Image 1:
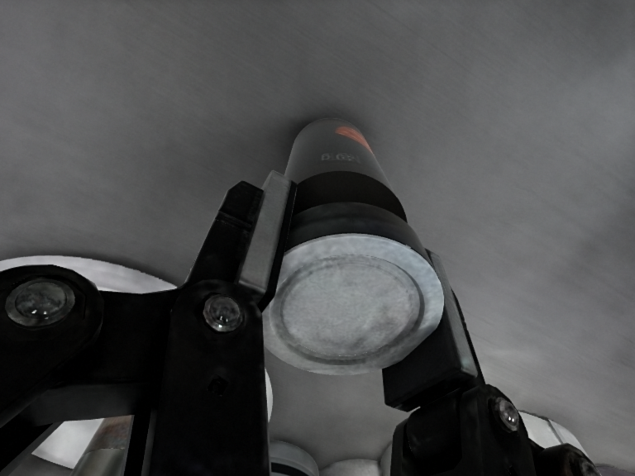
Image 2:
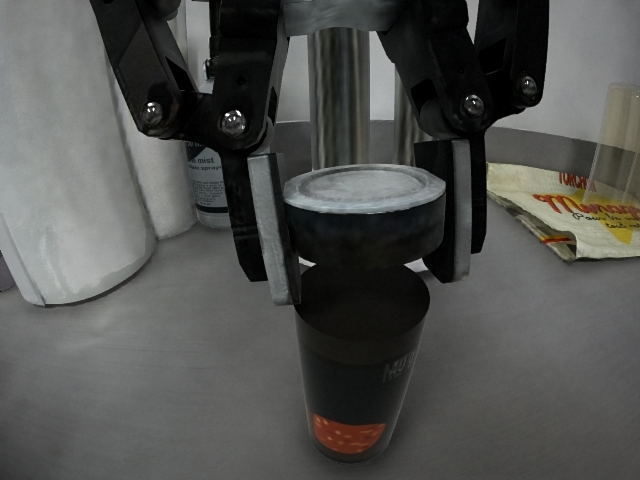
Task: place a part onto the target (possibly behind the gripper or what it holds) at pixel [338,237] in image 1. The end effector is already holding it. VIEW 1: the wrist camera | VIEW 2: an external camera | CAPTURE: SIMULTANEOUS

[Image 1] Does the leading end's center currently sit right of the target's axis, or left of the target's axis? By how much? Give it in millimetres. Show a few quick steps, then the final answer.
Leading end at (341, 276), target at (338, 237)
Gap along the axis ≈ 19.6 mm
Pushed straight on, it lands at (337, 238)
Its miss has a component of 0.7 px left
Scale that way ≈ 3.44 px/mm
Offset = 0.7 / 3.44 = 0.2 mm
=> left, 0.2 mm

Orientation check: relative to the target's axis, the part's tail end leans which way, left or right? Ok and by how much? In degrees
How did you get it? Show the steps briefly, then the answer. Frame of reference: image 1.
Leading end at (341, 276)
10 mm back along its center line: (345, 306)
If it were straight, that would be at (344, 303)
The difference has a component of 0.4 px right
At about 4.66 px/mm, that's 0.4 / 4.66 = 0.1 mm
Its tail end leans asin(0.1 / 10) = 1° that way, so its leading end points left
=> right, 1°

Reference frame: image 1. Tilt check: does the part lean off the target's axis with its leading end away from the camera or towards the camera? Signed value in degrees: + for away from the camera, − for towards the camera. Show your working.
Leading end at (341, 276)
10 mm back along its center line: (345, 306)
If it were straight, that would be at (344, 303)
The difference has a component of 3.2 px away from the camera
At about 3.65 px/mm, that's 3.2 / 3.65 = 0.9 mm
Its tail end leans asin(0.9 / 10) = 5° that way, so its leading end points towards the camera
=> -5

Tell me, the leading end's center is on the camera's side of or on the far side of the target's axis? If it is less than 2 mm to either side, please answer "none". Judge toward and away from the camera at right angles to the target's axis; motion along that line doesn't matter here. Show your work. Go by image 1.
Image 1: leading end at (341, 276), target at (338, 237)
Image 2: leading end at (364, 229), target at (361, 290)
Let g be the gap along the axis, d the offset away from image 1's camera, and s the offset to the right in image 1
s ≈ -0.2 mm
In image 1 it looks 9.5 mm out along the axis: 0.48 g + 0.88 d = 9.5
In image 2 it looks 15.7 mm out along the axis: 0.79 g + 0.4 d - 0.46 s = 15.7
Solving: g = 19.7 mm, d = 0.0 mm
=> none

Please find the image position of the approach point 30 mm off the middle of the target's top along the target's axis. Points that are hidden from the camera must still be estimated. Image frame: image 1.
(345, 304)

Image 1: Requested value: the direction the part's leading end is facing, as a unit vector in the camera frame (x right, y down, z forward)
[-0.01, -0.55, 0.84]

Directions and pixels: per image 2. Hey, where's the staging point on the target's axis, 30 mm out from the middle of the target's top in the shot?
(365, 191)

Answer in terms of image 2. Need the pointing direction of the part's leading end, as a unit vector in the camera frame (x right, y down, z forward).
[0.09, 0.90, 0.42]

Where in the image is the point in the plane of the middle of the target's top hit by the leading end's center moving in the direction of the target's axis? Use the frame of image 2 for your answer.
(361, 290)

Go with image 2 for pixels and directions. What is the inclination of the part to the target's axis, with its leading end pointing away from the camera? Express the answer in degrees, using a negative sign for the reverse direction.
-3

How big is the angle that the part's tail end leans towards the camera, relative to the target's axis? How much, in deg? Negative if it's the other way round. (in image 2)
-3
